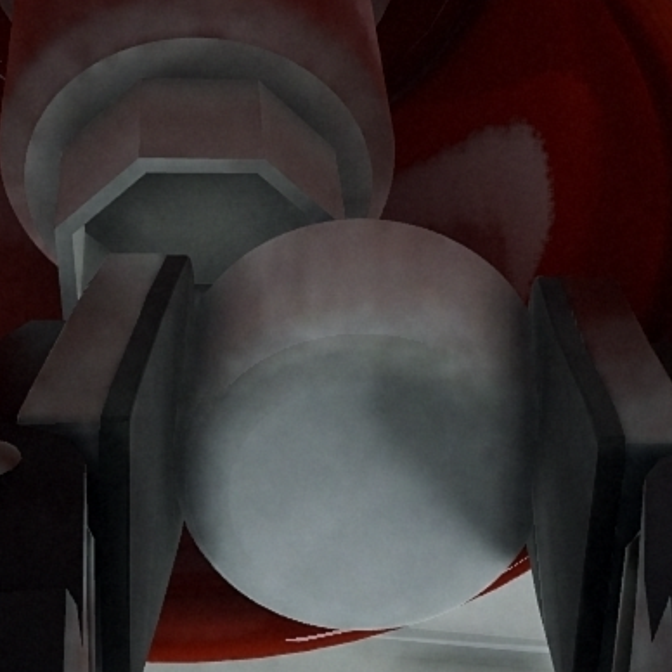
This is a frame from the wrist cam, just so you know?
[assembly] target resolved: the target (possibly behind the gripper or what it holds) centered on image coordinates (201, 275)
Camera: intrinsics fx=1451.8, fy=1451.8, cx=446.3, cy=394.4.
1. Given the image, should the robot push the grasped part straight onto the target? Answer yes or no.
No. Tilt the grasped part's back end 5° right and 16° away from the camera, pivoting on its leading end. Move the grasped part 13.1 mm left and 6.3 mm toward the camera. Then push it straight on.
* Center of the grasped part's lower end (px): (362, 392)
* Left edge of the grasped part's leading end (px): (176, 401)
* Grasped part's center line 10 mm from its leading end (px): (362, 451)
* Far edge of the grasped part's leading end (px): (367, 547)
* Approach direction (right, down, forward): [-0.14, -0.69, 0.71]
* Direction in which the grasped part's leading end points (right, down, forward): [-0.05, -0.47, 0.88]
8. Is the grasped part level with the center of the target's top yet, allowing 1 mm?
No
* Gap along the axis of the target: 9.9 mm
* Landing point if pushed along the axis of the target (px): (352, 318)
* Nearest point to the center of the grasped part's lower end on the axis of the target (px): (202, 350)
